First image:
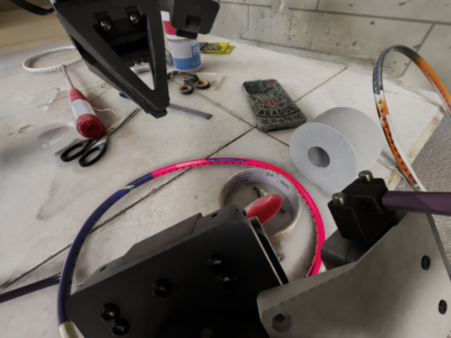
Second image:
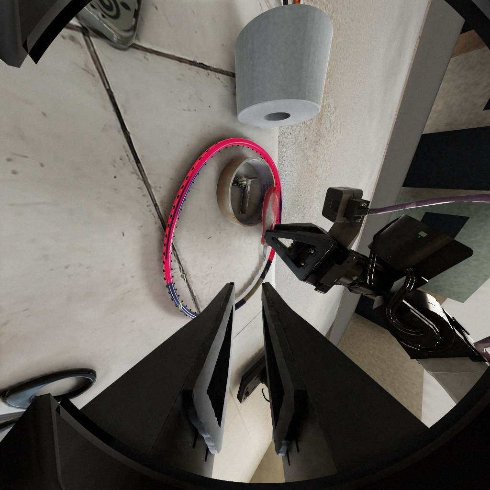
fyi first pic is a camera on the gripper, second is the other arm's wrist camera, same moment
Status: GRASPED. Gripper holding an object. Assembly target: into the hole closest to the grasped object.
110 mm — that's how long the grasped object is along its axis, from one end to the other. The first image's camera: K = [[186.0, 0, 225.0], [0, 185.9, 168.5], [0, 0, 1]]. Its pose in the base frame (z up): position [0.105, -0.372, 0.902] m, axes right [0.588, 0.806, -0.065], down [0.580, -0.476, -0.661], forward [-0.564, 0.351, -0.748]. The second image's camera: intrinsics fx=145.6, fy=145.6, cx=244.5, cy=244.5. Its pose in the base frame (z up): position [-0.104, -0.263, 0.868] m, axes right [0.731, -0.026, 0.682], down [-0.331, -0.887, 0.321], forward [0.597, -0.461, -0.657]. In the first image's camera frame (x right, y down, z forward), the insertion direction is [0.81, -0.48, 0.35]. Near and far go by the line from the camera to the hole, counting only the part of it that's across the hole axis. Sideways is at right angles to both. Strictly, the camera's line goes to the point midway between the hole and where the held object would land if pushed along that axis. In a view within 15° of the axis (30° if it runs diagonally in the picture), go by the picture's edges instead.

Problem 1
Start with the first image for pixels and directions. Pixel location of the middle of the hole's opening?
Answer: (318, 157)

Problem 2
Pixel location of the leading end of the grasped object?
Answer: (280, 197)

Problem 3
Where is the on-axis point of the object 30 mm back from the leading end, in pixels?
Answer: (255, 214)

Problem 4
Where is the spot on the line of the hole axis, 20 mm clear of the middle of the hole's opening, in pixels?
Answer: (305, 166)

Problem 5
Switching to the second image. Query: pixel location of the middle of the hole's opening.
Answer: (276, 116)

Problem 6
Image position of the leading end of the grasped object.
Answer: (272, 186)

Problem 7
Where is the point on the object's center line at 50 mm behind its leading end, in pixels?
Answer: (268, 225)

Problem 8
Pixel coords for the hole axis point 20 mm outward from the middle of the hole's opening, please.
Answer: (275, 141)

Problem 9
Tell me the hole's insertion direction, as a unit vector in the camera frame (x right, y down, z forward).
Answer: [-0.03, -0.89, -0.46]

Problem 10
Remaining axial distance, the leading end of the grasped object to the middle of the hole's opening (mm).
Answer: 64.3 mm

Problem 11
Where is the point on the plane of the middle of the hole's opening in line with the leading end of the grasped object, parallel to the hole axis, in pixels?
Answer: (276, 119)

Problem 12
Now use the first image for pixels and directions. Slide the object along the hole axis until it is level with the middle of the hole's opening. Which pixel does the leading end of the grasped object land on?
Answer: (322, 165)

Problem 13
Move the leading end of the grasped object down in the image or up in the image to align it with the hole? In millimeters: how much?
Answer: Up, 9.2 mm

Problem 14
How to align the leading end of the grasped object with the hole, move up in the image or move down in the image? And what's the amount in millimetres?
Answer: Up, 9.2 mm

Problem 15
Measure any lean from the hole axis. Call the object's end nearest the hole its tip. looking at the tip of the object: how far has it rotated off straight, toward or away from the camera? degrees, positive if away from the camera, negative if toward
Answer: -3°

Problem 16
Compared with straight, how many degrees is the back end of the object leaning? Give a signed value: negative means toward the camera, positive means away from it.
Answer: +3°
